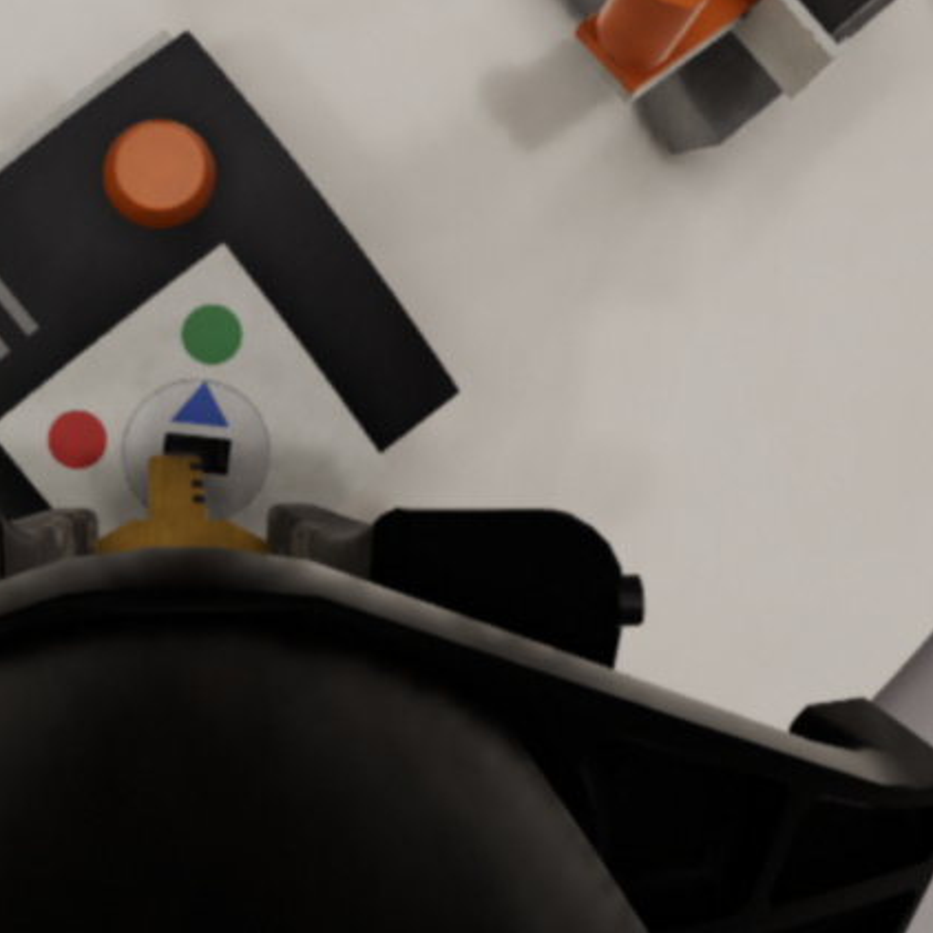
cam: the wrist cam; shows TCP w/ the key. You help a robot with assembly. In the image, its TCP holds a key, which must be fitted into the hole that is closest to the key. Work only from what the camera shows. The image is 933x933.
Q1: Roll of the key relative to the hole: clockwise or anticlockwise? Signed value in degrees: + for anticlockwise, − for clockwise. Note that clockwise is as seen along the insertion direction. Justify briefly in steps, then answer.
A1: Across its leading end, its midline runs from [150, 458] to [196, 458]
Matched to the hole, that would run from [150, 456] to [196, 460]
So it's rolled about 6° anticlockwise
=> 6

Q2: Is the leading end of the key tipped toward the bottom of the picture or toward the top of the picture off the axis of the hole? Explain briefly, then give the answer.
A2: Leading end at [173, 458]
20 mm back along its center line: [177, 517]
If it were straight, that would be at [176, 480]
The difference has a component of 38.3 px toward the bottom of the picture
At about 5.65 px/mm, that's 38.3 / 5.65 = 6.8 mm
Its rear end leans asin(6.8 / 20) = 20° that way, so its leading end points toward the top of the picture
=> Up

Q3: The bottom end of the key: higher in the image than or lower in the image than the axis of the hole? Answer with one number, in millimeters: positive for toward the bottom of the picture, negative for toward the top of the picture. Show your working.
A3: Leading end at [173, 458], hole at [196, 453]
Gap along the axis ≈ 5.7 mm
Pushed straight in, it lands at [172, 453]
Its miss has a component of 0.6 px toward the top of the picture
Scale that way ≈ 4.91 px/mm
Offset = 0.6 / 4.91 = 0.1 mm
=> -0.1

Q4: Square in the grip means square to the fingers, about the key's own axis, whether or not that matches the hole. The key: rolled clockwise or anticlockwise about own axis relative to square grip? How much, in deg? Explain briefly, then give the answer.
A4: Across its leading end, its midline runs from [150, 458] to [196, 458]
Square in the fingers, that would run from [150, 459] to [196, 458]
So it's rolled about 1° clockwise
=> Clockwise, 1 deg

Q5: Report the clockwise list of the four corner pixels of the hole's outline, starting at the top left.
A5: [168, 435], [228, 442], [224, 471], [164, 465]

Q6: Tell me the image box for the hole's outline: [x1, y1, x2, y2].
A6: [164, 435, 228, 471]
